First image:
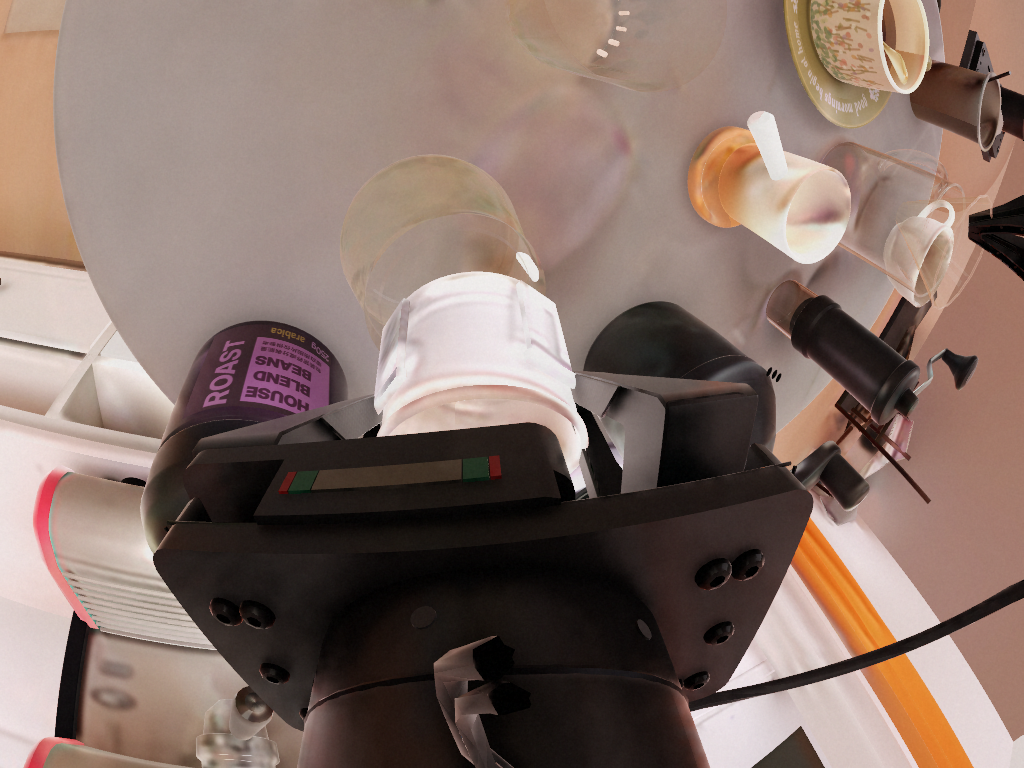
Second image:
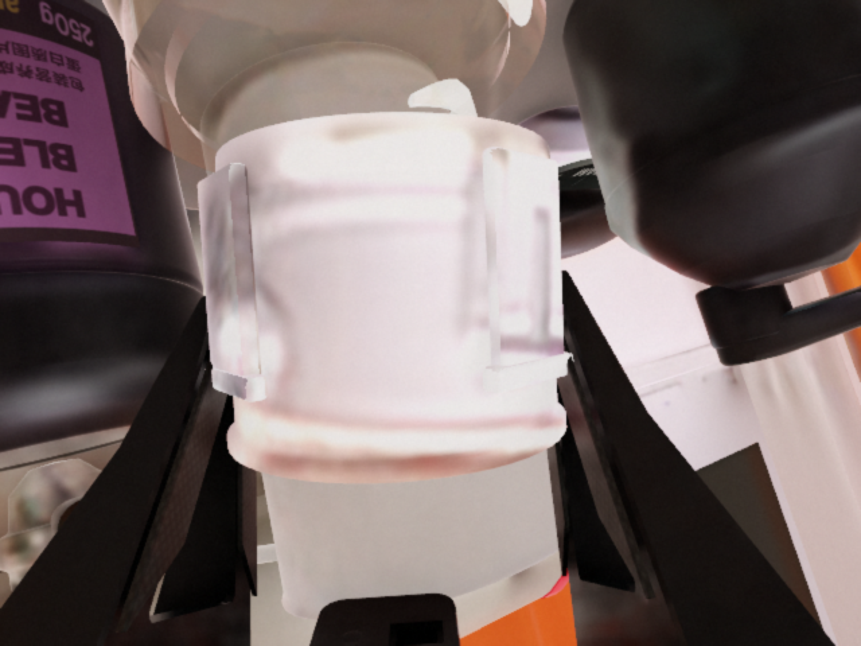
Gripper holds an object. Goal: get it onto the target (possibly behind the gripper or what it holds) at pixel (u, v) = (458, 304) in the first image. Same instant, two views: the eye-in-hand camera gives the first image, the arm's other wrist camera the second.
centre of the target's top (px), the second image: (351,90)
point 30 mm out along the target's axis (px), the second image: (393,246)
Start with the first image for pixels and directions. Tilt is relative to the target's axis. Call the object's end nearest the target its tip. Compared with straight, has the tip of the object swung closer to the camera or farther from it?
closer
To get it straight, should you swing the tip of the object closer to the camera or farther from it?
farther
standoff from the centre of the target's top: 10 mm
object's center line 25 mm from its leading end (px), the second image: (392,288)
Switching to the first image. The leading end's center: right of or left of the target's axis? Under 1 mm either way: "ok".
ok
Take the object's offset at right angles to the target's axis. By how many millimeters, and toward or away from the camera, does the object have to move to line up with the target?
11 mm toward the camera.
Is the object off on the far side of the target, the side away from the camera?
Yes
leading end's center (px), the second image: (386,161)
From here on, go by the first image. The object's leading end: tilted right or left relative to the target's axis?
right
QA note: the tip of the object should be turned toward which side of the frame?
Left
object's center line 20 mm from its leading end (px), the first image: (476,378)
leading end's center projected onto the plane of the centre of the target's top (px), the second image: (373,115)
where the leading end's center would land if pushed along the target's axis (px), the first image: (468,324)
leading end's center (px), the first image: (474,337)
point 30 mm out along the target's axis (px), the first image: (476,345)
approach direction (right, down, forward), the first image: [-0.30, -0.59, 0.75]
